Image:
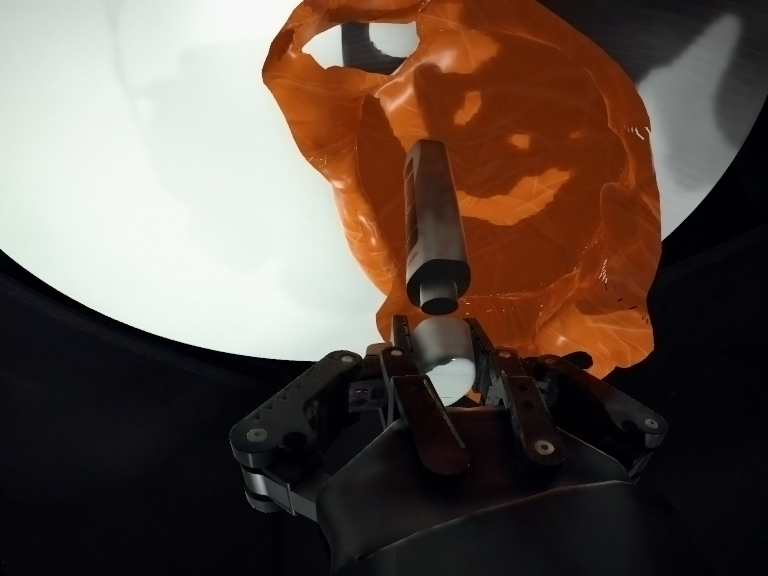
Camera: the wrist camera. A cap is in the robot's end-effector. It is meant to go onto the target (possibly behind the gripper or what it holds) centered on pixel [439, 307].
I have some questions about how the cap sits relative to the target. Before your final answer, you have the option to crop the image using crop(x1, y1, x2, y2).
crop(370, 270, 510, 410)
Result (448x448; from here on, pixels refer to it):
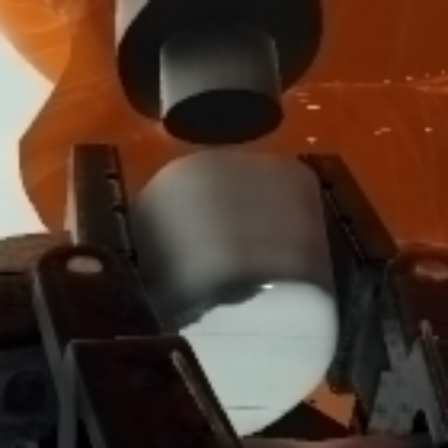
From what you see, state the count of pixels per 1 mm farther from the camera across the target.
3.2
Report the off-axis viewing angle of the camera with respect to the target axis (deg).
62
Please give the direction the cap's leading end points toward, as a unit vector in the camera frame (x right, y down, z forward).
[0.02, -0.70, 0.71]
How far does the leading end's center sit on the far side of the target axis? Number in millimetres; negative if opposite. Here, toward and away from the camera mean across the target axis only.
8.0
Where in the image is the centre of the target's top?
[223, 120]
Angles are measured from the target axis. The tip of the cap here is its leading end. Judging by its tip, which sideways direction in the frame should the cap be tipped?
Right
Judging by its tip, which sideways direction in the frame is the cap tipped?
Left
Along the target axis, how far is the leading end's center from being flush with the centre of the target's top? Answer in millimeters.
17.4 mm
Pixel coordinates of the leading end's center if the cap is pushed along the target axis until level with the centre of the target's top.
[206, 145]
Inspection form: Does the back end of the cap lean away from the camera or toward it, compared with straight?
The back end leans 13° toward the camera.
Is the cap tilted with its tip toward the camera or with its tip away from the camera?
It's tilted 13° with its tip away from the camera.
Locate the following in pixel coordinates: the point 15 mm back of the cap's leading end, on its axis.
[221, 336]
